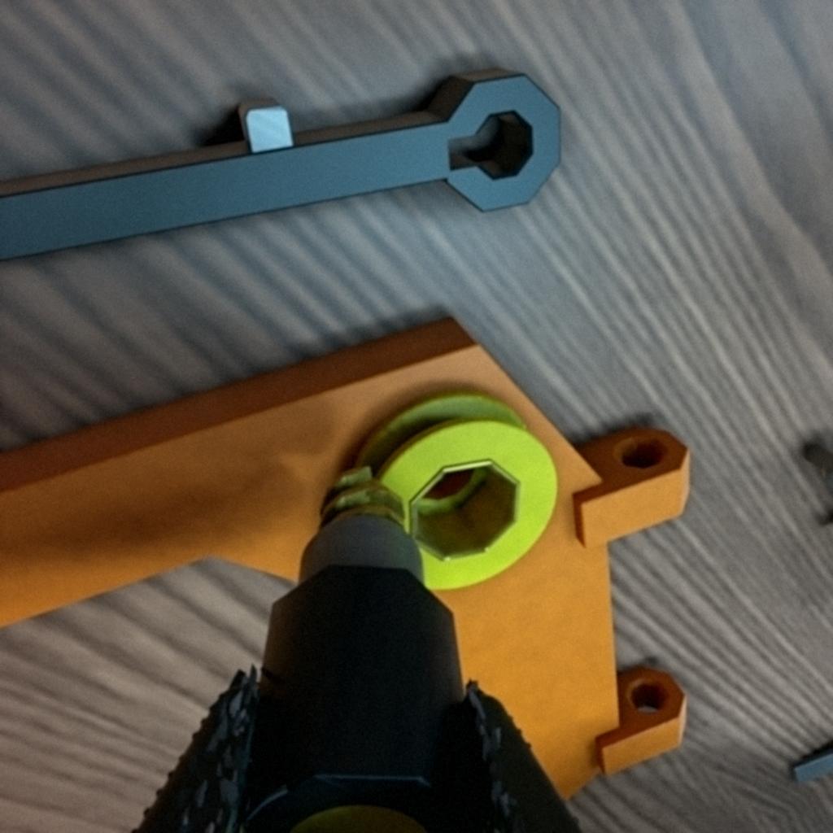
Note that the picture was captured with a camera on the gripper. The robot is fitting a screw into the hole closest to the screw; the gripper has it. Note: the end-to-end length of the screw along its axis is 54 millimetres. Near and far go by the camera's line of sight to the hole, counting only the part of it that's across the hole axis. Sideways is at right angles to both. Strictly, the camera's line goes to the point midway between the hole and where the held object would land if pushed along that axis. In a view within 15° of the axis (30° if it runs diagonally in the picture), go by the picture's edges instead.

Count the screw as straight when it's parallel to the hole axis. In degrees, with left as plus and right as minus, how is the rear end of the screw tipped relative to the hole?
+12°
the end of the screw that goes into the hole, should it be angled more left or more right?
left
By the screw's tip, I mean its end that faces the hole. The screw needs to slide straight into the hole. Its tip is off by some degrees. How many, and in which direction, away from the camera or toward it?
6 degrees, away from the camera.
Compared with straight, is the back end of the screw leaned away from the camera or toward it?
Toward the camera
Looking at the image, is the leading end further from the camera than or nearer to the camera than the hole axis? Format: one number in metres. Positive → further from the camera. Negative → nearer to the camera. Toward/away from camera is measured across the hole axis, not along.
-0.016
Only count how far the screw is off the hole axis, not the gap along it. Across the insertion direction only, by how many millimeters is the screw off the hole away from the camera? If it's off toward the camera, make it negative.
-16 mm
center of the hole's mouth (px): (465, 512)
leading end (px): (363, 498)
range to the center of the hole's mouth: 12.6 cm
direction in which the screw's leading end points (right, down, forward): [-0.05, -0.47, 0.88]
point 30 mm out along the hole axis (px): (542, 642)
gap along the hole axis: 0.005 m
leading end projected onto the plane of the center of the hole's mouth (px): (355, 479)
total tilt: 13°
